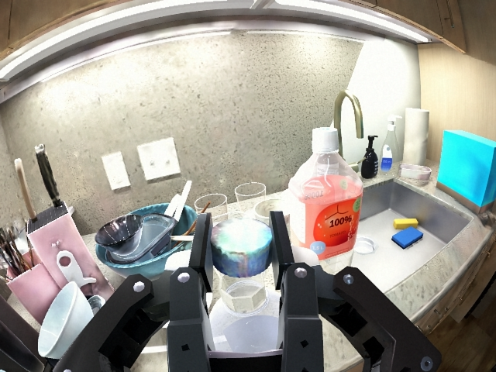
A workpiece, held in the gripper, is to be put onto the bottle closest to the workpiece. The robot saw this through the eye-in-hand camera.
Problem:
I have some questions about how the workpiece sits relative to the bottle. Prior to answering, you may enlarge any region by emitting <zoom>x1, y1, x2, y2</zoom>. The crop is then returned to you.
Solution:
<zoom>190, 200, 300, 310</zoom>
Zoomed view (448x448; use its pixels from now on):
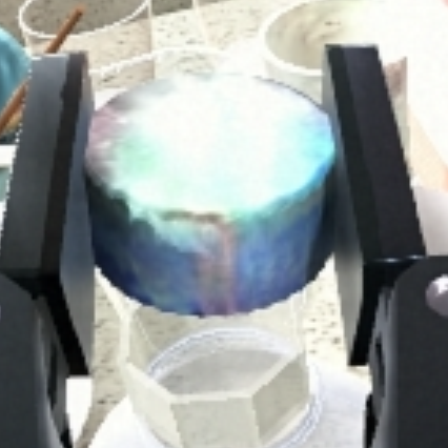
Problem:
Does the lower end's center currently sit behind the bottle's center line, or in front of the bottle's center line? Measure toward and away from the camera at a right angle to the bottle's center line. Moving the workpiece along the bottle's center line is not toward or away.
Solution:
Behind
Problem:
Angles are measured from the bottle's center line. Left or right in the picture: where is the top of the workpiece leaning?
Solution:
Right
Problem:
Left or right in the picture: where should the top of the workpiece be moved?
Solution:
Left
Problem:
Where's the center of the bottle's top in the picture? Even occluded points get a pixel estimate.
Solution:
(210, 329)
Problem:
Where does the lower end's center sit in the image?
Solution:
(211, 230)
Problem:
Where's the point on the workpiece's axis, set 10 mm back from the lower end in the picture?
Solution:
(209, 172)
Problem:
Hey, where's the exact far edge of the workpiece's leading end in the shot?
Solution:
(196, 159)
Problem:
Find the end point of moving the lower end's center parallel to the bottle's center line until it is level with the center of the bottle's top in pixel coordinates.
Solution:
(227, 311)
